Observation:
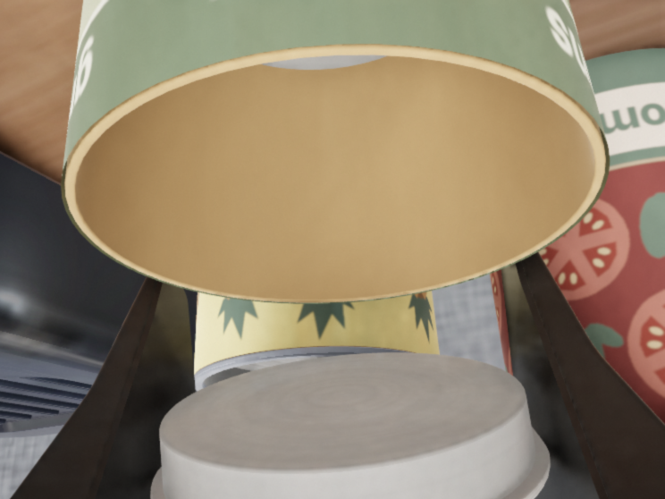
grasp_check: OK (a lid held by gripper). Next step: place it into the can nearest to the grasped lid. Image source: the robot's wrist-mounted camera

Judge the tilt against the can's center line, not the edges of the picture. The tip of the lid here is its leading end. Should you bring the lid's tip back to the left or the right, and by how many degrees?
The right, 3°
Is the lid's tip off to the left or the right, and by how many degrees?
The left, 3°
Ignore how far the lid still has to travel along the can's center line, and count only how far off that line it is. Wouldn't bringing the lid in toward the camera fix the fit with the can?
Yes
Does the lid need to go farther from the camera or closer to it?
Closer to the camera, by 34.8 mm.
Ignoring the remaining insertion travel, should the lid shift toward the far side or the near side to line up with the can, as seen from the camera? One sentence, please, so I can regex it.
It should shift toward the near side.
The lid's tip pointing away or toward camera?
toward
